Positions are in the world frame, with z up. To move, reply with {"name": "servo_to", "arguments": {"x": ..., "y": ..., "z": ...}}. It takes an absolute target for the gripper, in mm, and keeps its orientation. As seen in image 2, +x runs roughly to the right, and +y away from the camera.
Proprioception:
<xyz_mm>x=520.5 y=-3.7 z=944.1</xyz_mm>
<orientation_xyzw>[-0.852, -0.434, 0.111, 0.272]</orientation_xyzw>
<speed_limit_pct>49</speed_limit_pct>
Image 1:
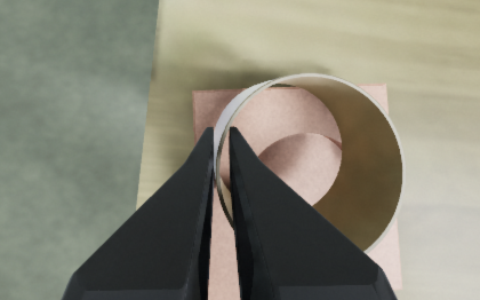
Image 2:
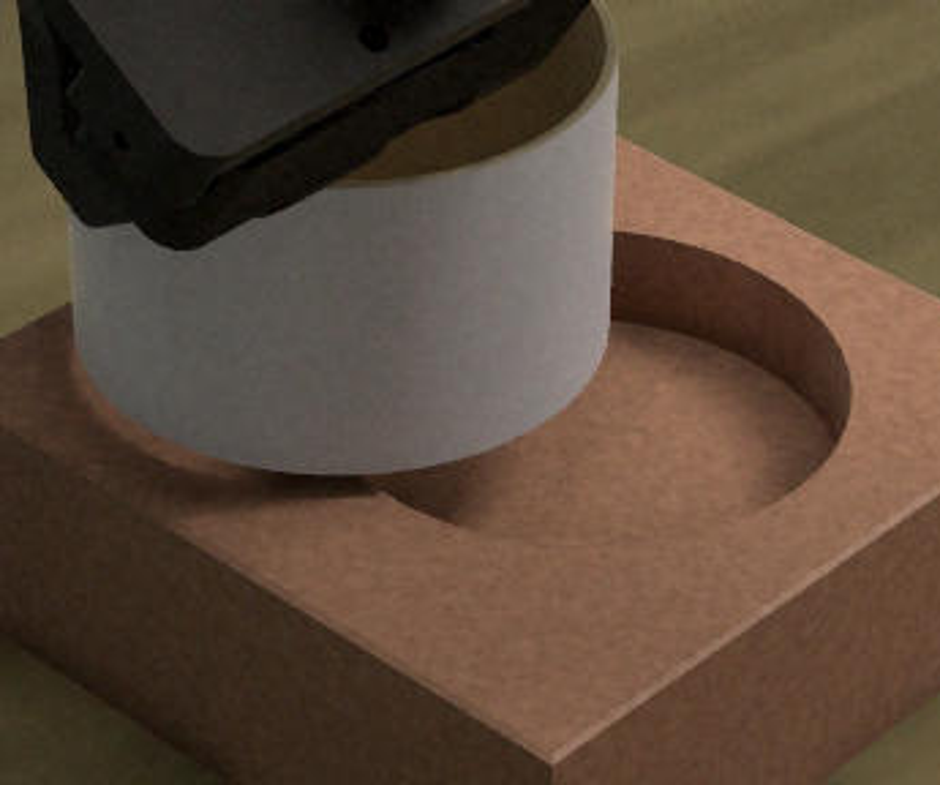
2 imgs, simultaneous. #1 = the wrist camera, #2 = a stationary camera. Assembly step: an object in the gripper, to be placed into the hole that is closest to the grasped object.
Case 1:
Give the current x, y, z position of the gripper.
x=520.5 y=-3.7 z=944.1

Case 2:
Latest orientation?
[-0.852, -0.434, 0.111, 0.272]
